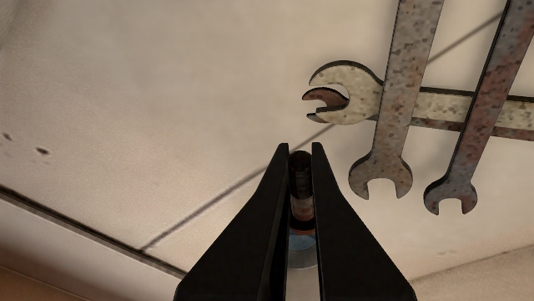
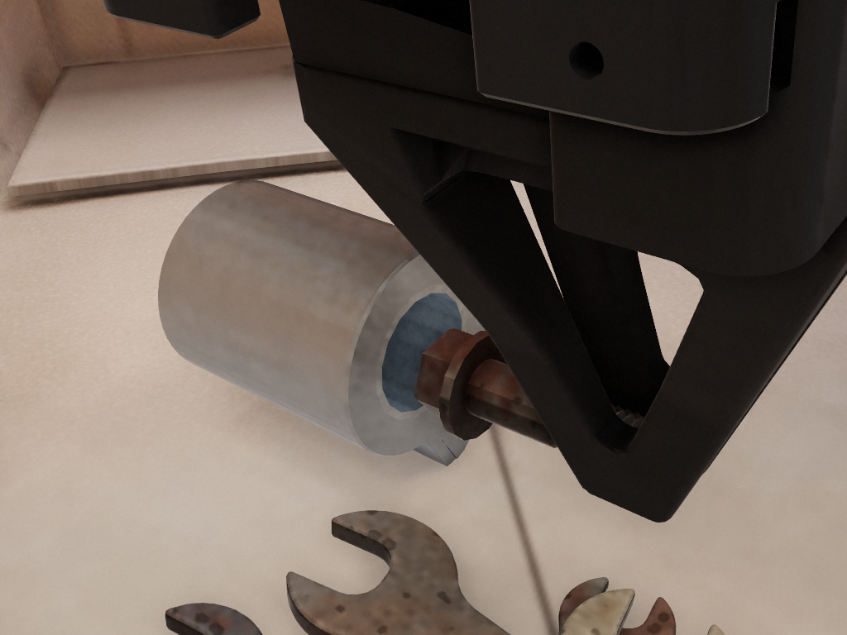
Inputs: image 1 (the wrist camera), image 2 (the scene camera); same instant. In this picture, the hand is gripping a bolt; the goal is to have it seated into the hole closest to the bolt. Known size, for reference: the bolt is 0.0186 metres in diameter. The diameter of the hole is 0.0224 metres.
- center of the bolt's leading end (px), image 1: [304, 221]
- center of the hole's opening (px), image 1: [296, 227]
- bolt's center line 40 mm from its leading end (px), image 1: [300, 165]
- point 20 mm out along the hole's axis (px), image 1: [295, 202]
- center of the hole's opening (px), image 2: [423, 352]
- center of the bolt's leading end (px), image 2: [440, 370]
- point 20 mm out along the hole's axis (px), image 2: [515, 390]
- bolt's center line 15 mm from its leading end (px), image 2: [512, 398]
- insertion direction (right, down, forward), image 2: [-0.77, -0.30, 0.56]
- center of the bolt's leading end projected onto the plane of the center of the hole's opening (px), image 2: [409, 357]
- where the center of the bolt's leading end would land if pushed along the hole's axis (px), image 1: [305, 230]
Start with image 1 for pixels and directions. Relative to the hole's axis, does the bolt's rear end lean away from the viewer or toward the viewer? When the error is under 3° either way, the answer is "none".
none
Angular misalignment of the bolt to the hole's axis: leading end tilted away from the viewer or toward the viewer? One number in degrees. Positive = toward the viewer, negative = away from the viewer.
-1
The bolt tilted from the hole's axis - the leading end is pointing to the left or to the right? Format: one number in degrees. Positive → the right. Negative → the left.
1
